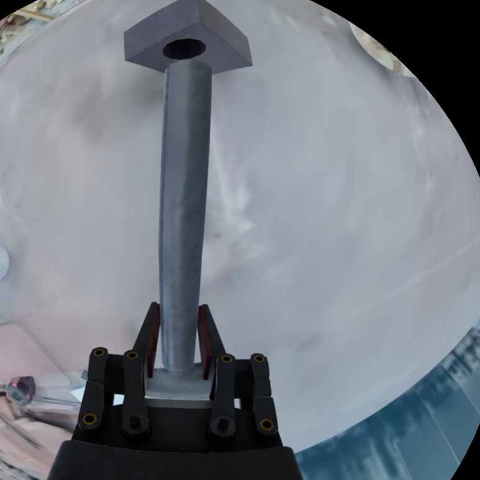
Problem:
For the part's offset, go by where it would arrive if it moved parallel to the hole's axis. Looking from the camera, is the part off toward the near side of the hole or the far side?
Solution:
Near side

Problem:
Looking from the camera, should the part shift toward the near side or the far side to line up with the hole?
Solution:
Far side

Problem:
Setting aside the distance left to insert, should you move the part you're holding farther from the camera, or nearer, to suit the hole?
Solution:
Farther

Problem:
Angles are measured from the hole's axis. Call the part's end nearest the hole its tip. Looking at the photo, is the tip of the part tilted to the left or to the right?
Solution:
To the right.

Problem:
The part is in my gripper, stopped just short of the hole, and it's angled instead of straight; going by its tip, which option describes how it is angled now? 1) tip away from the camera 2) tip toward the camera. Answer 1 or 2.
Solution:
1

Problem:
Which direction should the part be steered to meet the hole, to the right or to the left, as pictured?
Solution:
It should be steered to the left.

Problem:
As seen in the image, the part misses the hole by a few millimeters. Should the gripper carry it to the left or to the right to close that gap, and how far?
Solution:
To the left, 1.7 mm

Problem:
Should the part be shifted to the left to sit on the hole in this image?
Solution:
Yes
